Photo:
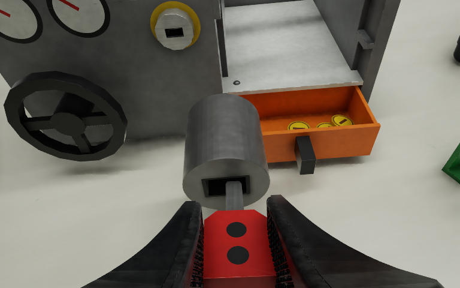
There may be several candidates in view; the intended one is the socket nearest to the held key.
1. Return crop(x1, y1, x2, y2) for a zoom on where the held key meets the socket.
crop(120, 68, 340, 288)
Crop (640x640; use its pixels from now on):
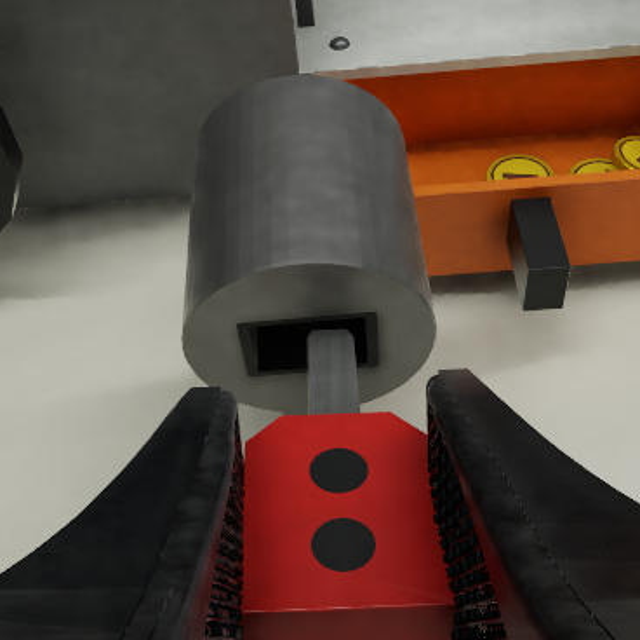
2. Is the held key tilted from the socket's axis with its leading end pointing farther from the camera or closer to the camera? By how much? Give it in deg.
Farther, 15 deg
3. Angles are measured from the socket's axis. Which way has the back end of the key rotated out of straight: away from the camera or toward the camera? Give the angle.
Toward the camera, 15°
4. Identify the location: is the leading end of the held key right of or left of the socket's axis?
Right
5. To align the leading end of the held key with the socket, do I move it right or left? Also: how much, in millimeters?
Left, 3.6 mm
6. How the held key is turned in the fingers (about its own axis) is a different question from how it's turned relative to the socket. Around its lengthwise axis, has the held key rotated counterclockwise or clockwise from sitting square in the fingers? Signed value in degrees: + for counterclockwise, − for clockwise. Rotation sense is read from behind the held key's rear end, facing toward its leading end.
-2
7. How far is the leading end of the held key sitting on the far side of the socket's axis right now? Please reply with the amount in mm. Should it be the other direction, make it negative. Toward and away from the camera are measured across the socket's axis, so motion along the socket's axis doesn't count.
-5.8
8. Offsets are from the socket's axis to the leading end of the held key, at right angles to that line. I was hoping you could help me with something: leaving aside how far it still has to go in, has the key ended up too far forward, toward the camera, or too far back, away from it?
forward
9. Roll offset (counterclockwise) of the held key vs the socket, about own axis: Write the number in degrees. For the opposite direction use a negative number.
-3
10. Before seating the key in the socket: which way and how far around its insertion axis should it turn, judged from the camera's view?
counterclockwise 3°
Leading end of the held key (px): (329, 331)
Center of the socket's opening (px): (310, 345)
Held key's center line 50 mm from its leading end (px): (344, 582)
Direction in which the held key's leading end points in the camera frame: [-0.03, -0.53, 0.85]
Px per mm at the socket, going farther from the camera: 3.3
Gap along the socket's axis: 1.5 mm
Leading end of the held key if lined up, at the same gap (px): (310, 352)
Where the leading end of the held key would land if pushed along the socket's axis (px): (329, 324)
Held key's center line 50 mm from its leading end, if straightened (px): (350, 630)
